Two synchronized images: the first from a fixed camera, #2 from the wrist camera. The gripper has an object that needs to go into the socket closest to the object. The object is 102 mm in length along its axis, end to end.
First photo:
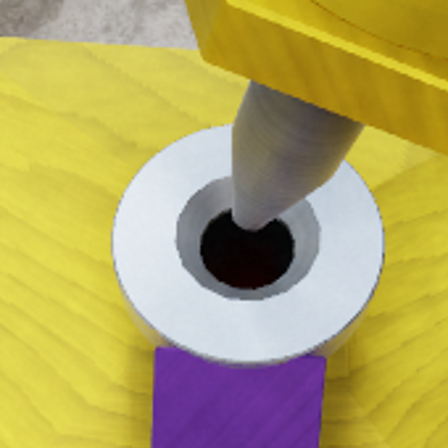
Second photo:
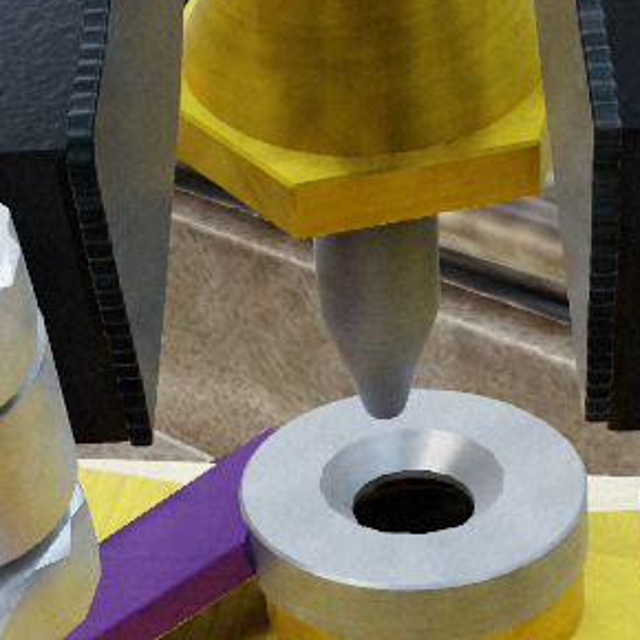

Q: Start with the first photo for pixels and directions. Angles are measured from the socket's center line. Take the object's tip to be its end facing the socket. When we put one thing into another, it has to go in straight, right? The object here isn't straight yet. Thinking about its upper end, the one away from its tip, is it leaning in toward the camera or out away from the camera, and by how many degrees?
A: Out away from the camera, 2 degrees.
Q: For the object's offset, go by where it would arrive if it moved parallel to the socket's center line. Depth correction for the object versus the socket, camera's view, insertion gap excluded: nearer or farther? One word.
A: farther
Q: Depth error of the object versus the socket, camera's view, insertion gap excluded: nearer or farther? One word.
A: nearer
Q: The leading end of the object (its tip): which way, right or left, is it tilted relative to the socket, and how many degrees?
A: Left, 14°
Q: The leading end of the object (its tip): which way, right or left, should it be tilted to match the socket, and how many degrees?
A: Right, 14°
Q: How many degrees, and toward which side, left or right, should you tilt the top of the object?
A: 14 degrees, left
